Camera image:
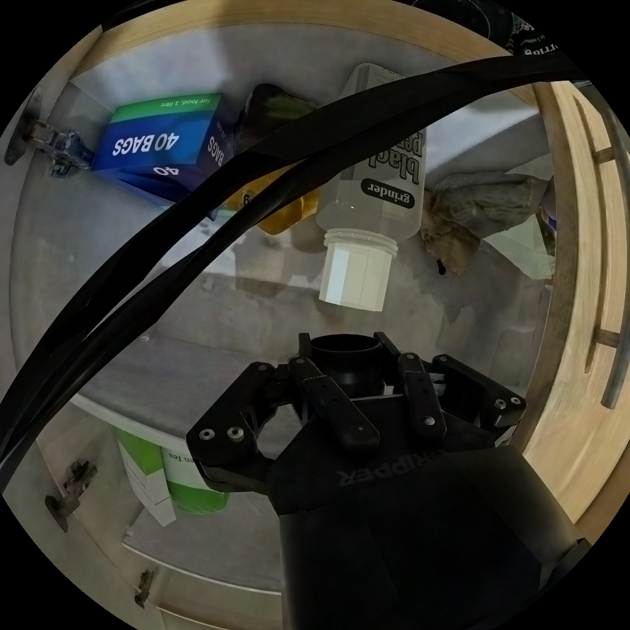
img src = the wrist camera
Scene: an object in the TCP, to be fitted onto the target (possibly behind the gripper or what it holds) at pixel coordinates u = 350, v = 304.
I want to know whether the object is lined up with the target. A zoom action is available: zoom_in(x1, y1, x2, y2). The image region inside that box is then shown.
zoom_in(270, 230, 430, 390)
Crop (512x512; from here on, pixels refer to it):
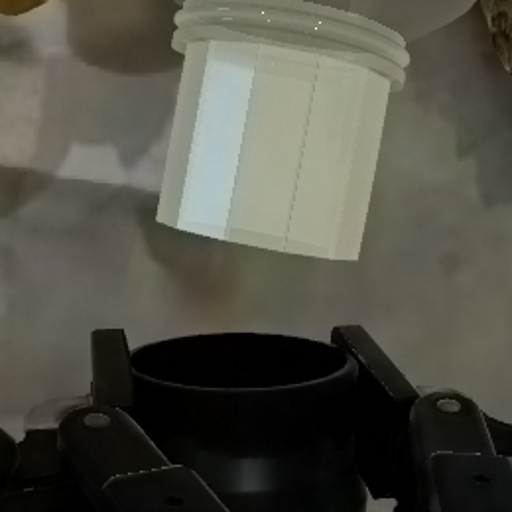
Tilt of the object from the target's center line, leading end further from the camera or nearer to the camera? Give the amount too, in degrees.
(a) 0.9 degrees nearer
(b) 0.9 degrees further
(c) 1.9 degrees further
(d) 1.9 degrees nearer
d
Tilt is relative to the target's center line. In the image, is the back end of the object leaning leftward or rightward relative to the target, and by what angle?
Rightward, 11.5°
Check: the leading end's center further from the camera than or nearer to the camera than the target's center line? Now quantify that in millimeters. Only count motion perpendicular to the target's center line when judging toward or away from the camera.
Unclear from this view: probably between 25 mm nearer and 3 mm nearer. A closer look or another angle would help.
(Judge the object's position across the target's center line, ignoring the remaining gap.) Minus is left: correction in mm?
-1 mm
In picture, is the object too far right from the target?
Yes
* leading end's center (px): (238, 357)
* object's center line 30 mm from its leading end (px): (237, 496)
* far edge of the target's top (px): (258, 231)
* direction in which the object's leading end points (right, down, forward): [-0.03, -0.99, -0.15]
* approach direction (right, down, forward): [0.17, -0.97, -0.14]
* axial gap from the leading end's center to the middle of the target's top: 23 mm
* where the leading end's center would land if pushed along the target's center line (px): (261, 242)
